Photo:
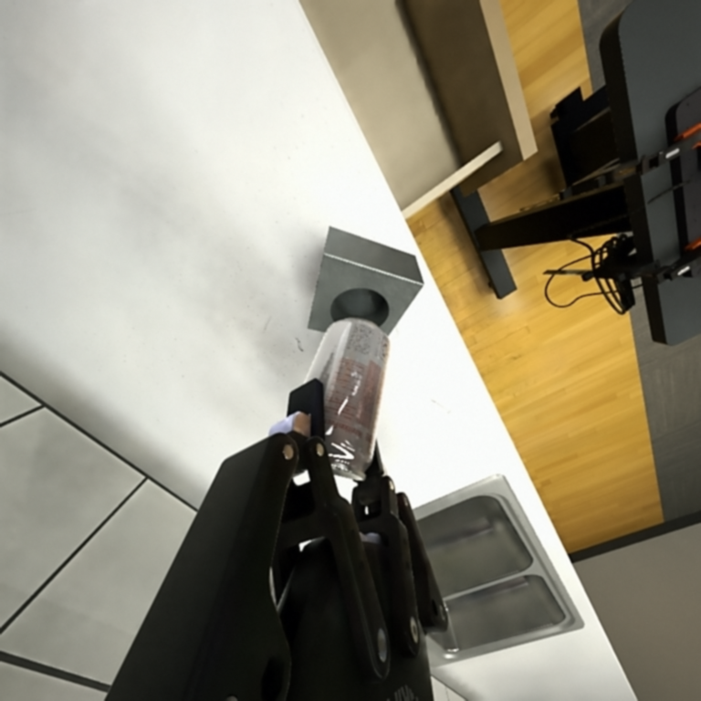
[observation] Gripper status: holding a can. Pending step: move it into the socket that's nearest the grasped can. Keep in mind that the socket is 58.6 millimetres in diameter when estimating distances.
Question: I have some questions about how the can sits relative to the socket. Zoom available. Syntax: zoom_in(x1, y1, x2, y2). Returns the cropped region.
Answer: zoom_in(220, 210, 470, 460)
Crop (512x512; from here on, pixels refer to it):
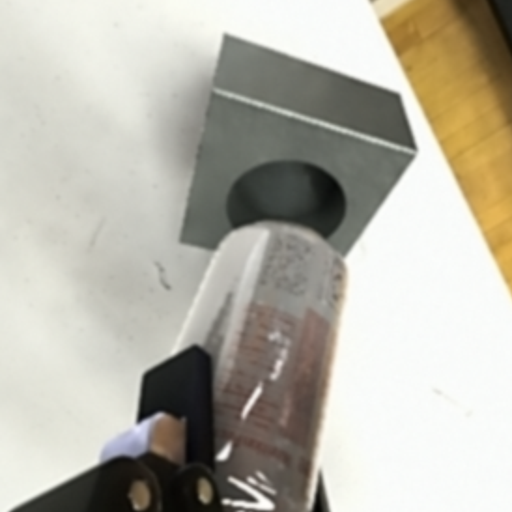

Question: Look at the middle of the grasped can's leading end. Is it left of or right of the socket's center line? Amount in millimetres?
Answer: 0 mm

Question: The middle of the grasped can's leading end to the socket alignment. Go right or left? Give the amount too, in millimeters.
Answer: 0 mm

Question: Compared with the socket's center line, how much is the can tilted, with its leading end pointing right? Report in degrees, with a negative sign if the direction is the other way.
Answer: 12.8

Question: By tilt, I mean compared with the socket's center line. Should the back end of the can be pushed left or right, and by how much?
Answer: Right, 12.8°

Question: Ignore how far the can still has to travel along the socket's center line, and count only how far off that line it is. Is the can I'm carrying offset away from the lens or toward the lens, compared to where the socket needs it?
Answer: It's offset toward the lens.

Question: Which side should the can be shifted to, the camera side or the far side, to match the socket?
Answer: The far side, 5 mm.
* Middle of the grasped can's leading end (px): (286, 259)
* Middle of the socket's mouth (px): (285, 210)
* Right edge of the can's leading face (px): (341, 268)
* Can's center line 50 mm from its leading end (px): (255, 361)
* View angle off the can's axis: 51.1°
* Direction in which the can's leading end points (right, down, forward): [0.25, -0.79, 0.57]
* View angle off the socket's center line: 42.1°
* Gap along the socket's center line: 36 mm
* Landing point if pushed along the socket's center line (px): (286, 203)
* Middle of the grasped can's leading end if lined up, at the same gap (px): (285, 266)
